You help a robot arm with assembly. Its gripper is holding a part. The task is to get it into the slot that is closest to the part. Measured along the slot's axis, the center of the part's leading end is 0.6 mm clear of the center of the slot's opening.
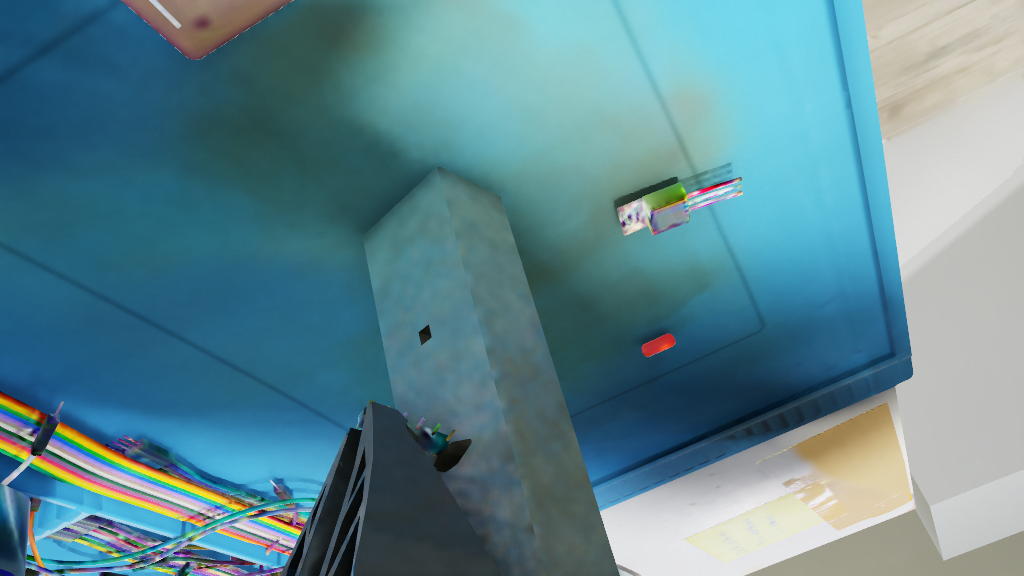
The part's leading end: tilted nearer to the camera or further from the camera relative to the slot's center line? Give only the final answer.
Nearer
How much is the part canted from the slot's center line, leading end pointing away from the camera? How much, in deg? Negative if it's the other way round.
-14
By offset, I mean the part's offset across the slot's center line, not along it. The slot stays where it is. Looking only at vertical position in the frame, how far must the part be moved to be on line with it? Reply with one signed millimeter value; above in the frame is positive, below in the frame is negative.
-2 mm
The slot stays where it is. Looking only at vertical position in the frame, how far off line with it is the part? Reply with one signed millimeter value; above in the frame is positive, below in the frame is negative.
+2 mm
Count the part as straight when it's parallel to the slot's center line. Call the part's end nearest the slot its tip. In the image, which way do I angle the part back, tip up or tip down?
Tip up
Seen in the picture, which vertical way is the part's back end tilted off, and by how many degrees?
Up, 8°
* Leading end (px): [448, 445]
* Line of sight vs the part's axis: 63 degrees
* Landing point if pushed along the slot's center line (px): [451, 445]
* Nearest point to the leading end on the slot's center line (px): [449, 454]
